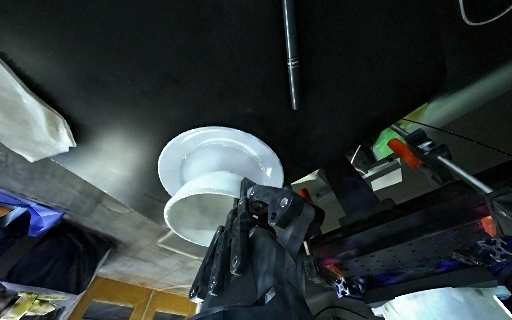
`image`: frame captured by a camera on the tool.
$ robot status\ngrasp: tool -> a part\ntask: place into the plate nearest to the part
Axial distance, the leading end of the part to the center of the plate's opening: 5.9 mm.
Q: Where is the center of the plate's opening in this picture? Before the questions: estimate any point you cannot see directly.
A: [223, 183]
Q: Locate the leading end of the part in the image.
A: [226, 187]
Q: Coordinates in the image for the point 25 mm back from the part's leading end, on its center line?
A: [223, 200]
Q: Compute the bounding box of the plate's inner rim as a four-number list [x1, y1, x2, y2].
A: [161, 132, 280, 216]
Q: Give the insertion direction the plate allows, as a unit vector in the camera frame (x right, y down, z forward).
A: [-0.02, -0.61, 0.79]
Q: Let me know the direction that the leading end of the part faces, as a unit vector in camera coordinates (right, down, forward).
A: [0.02, -0.62, 0.79]
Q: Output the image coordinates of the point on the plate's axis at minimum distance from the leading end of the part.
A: [222, 185]
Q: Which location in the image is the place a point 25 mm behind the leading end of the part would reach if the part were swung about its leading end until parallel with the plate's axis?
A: [224, 200]
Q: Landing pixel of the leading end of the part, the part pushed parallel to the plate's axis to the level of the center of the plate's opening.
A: [227, 184]
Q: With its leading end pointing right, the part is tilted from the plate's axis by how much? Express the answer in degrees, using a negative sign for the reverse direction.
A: 2
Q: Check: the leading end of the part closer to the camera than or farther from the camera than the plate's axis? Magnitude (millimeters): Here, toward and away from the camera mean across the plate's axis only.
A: Can't tell exactly from this view: somewhere between 4.0 mm closer and 6.0 mm farther. A closer look or another angle would help.
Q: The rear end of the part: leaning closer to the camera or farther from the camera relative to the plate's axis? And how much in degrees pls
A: 1° farther
